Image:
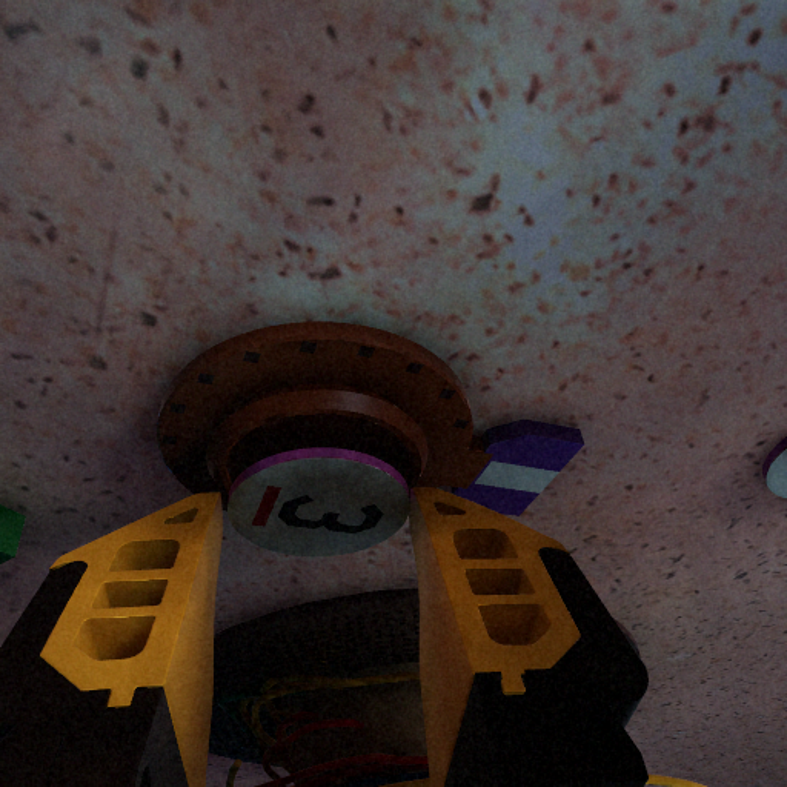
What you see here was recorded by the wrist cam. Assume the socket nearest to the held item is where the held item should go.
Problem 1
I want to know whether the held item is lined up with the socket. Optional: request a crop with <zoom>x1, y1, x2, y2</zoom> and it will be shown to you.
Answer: <zoom>170, 360, 500, 690</zoom>
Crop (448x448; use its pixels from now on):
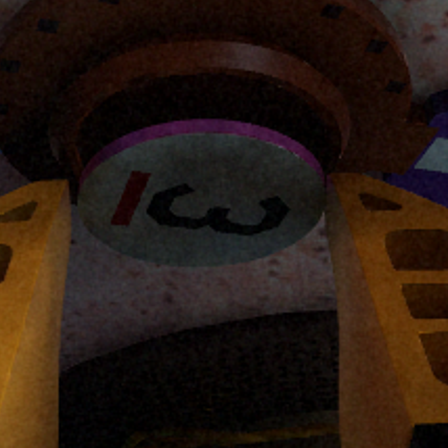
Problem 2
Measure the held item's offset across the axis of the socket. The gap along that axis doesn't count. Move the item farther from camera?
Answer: No
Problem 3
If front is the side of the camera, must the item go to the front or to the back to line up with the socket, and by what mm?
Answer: To the front, 2.8 mm.
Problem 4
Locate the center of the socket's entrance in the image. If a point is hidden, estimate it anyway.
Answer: (202, 155)
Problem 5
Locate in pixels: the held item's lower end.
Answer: (203, 190)
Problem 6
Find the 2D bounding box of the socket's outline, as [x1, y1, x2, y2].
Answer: [70, 75, 329, 221]
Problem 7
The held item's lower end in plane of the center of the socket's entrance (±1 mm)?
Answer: no
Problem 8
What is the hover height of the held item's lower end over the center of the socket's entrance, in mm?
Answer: 4.9 mm
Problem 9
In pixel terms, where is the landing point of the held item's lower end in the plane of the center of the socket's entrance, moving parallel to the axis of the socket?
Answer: (202, 165)
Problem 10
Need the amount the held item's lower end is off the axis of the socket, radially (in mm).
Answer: 2.8 mm
